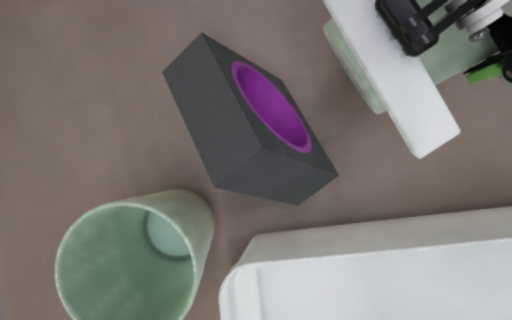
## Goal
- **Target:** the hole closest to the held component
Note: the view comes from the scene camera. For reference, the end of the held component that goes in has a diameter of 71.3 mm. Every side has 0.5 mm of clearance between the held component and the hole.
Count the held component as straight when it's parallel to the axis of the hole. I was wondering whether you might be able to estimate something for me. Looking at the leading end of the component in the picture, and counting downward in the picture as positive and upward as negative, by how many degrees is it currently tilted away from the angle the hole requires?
-8°
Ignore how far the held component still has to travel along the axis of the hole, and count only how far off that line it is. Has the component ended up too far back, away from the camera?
No
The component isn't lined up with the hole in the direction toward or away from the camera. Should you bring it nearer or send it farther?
Farther
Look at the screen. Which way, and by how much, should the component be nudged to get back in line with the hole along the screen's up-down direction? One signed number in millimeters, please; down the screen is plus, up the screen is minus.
-15.0 mm
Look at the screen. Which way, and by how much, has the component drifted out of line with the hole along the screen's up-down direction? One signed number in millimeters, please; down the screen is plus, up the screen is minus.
+15.0 mm
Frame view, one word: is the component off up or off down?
down
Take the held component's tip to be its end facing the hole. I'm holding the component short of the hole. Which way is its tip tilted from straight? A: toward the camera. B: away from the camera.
A
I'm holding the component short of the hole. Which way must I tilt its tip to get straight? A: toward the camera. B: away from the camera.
B
